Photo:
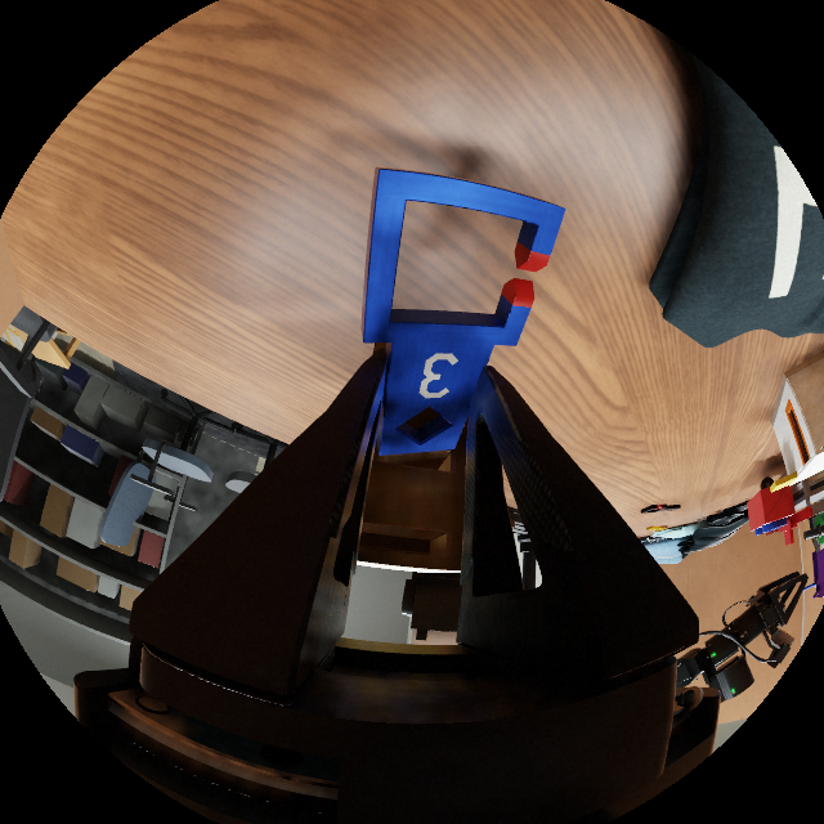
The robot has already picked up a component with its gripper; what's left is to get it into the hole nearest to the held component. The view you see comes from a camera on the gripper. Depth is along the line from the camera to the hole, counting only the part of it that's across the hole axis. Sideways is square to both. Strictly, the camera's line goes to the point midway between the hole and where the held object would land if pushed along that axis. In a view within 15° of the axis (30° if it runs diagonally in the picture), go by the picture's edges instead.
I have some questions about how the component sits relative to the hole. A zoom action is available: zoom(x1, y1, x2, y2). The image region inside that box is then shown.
zoom(230, 90, 660, 520)
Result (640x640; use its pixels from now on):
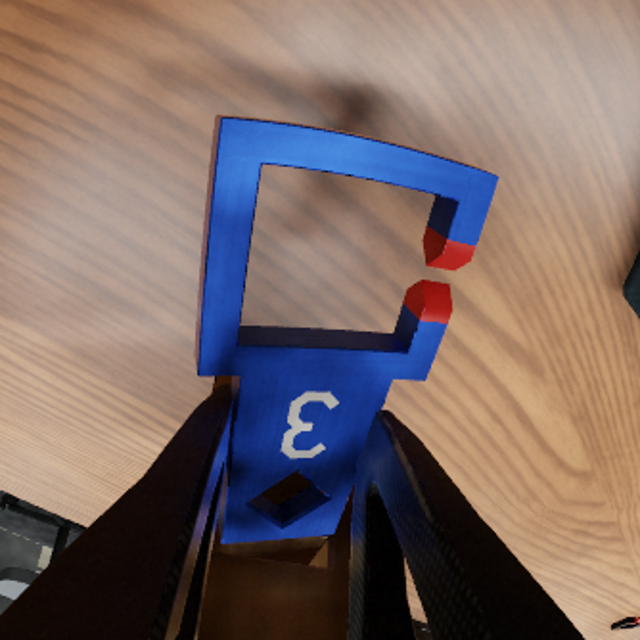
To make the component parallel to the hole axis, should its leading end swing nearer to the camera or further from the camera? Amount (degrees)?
13.1 deg further
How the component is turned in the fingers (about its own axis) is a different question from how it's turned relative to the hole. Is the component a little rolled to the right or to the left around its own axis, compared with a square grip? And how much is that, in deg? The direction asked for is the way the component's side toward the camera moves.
14.5 deg right
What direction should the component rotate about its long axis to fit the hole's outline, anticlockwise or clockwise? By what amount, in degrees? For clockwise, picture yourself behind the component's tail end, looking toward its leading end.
14.9 deg clockwise
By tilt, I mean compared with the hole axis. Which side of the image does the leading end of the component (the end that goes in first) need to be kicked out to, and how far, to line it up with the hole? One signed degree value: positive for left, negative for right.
6.4°
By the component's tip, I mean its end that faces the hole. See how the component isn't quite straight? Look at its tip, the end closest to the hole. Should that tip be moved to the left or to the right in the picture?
Left
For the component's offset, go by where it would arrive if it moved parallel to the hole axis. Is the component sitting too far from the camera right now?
Yes
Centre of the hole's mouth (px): (270, 544)
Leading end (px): (276, 528)
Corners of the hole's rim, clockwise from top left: (213, 519), (328, 537), (327, 567), (208, 550)
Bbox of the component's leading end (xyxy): [217, 513, 334, 544]
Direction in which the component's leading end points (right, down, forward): [-0.14, 0.69, 0.71]
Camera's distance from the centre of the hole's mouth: 11.4 cm
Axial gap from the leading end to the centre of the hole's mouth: 2.5 mm
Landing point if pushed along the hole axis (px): (274, 532)
